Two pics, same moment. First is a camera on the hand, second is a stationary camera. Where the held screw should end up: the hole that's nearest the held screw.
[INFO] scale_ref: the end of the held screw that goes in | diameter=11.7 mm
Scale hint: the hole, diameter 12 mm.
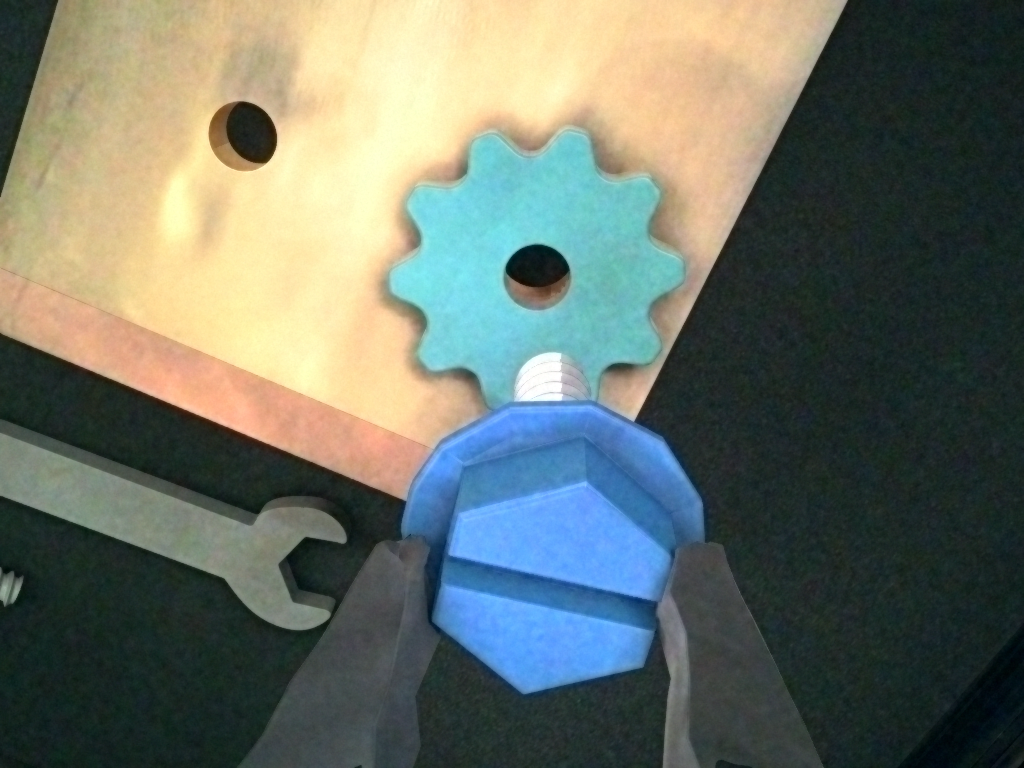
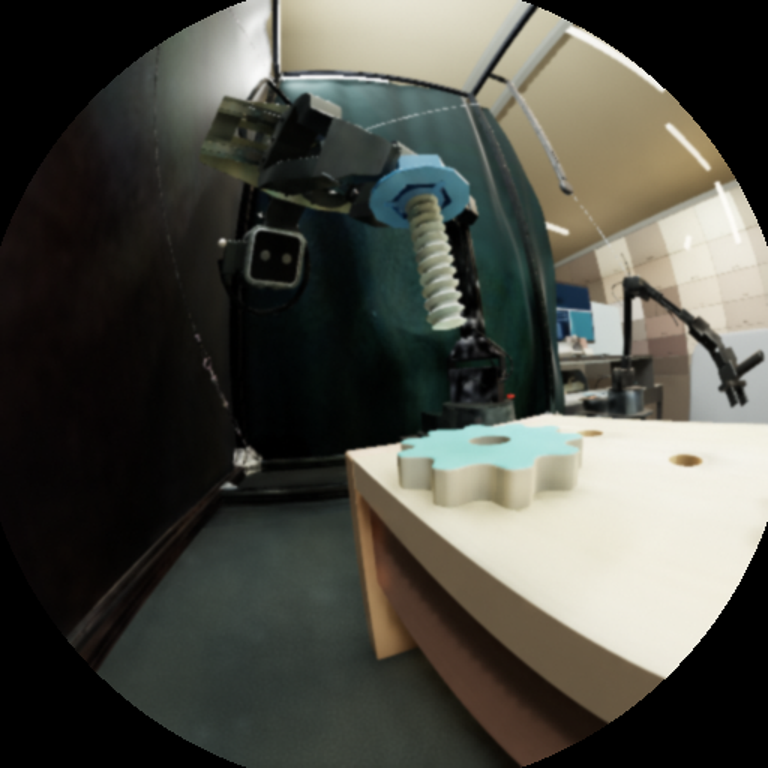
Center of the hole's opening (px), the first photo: (537, 277)
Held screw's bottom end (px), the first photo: (550, 382)
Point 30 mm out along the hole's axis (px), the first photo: (535, 320)
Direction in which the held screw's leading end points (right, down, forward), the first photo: [0.03, -0.38, 0.92]
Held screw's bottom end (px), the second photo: (449, 326)
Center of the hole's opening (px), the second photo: (489, 439)
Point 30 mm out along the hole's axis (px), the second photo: (482, 332)
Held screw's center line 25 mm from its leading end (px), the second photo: (434, 251)
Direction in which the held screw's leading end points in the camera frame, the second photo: [0.13, 0.99, -0.05]
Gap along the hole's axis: 32.9 mm
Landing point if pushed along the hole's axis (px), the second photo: (458, 439)
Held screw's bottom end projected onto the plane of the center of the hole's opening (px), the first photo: (550, 326)
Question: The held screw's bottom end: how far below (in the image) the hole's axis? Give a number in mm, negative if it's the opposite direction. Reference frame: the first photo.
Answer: 9.1
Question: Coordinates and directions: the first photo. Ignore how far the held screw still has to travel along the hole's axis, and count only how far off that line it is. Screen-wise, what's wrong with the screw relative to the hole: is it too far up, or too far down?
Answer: It's too far down on the screen.
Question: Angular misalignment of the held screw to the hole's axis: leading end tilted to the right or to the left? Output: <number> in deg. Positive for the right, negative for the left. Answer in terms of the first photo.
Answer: -0.1
